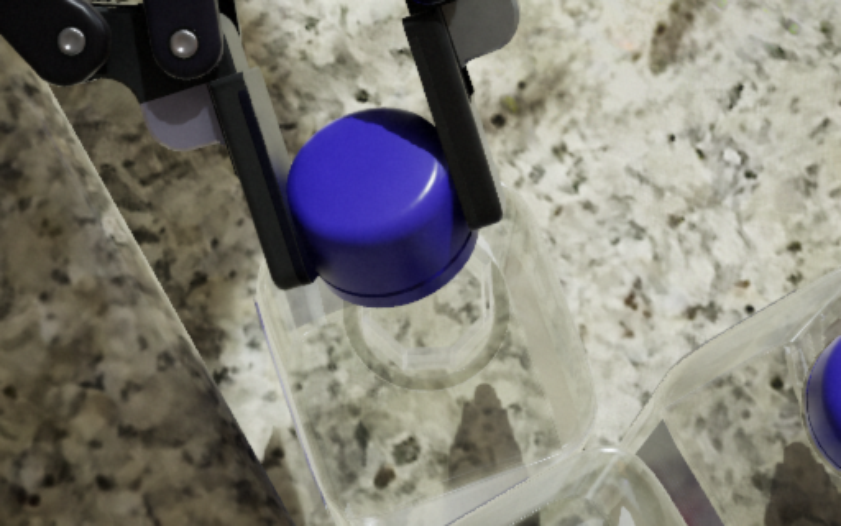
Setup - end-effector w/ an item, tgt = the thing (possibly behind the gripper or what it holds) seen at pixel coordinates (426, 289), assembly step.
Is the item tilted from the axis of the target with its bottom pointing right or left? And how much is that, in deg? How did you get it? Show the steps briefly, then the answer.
Bottom at (395, 236)
20 mm back along its center line: (363, 168)
If it were straight, that would be at (394, 209)
The difference has a component of 31.2 px left
At about 5.92 px/mm, that's 31.2 / 5.92 = 5.3 mm
Its top leans asin(5.3 / 20) = 15° that way, so its bottom points right
Final answer: Right, 15°
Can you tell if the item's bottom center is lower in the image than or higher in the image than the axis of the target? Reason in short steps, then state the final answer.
Bottom at (395, 236), target at (426, 289)
Gap along the axis ≈ 9.4 mm
Pushed straight on, it lands at (396, 247)
Its miss has a component of 41.9 px toward the top of the picture
Scale that way ≈ 5.41 px/mm
Offset = 41.9 / 5.41 = 7.7 mm
Final answer: Higher
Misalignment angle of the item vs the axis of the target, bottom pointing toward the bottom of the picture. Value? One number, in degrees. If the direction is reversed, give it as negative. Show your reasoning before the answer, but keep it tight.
Bottom at (395, 236)
20 mm back along its center line: (363, 168)
If it were straight, that would be at (394, 209)
The difference has a component of 45.0 px toward the top of the picture
At about 5.75 px/mm, that's 45.0 / 5.75 = 7.8 mm
Its top leans asin(7.8 / 20) = 23° that way, so its bottom points toward the bottom of the picture
Final answer: +23
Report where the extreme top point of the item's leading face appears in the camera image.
(405, 166)
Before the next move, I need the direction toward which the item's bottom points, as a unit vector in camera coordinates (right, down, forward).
[0.26, 0.57, 0.78]
